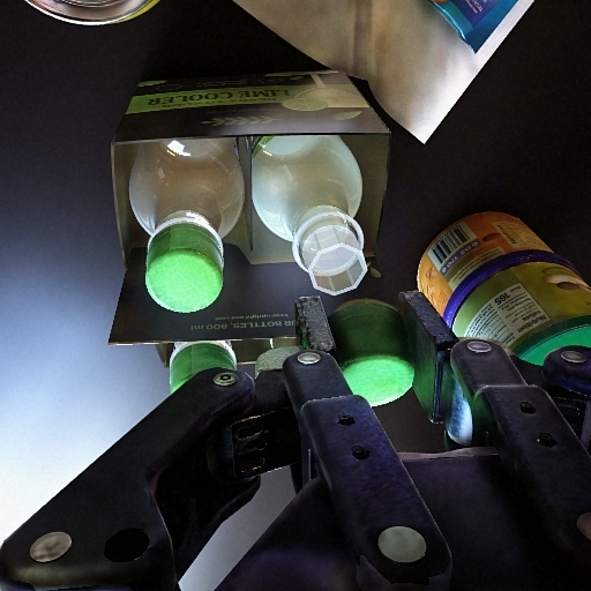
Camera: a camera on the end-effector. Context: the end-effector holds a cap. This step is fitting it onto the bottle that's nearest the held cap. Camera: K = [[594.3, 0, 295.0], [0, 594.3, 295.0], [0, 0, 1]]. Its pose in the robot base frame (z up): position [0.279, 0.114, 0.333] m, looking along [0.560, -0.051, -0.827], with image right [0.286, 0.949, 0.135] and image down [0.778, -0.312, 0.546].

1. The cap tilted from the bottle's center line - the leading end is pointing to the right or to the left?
right

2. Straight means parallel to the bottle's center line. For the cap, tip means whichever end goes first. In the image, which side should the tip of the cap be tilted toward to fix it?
Left

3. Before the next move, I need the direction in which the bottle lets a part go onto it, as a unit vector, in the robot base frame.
[0.00, 0.00, -1.00]

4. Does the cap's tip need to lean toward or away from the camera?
It needs to lean away from the camera.

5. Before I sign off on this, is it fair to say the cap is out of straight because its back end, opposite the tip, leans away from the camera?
Yes

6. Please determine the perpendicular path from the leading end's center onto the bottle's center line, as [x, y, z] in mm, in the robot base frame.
[0.4, 0.3, 0.0]

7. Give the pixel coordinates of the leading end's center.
[361, 333]

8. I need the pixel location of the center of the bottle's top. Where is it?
[337, 269]

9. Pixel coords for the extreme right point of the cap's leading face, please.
[404, 321]

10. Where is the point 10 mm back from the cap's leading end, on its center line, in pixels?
[366, 360]

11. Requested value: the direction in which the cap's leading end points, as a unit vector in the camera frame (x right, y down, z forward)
[-0.08, -0.72, 0.69]

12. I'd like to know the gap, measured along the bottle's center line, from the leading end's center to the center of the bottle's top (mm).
36.4

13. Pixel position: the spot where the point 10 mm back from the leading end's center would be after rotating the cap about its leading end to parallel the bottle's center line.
[369, 355]

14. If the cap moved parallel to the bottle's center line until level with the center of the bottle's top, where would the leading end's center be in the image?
[336, 269]
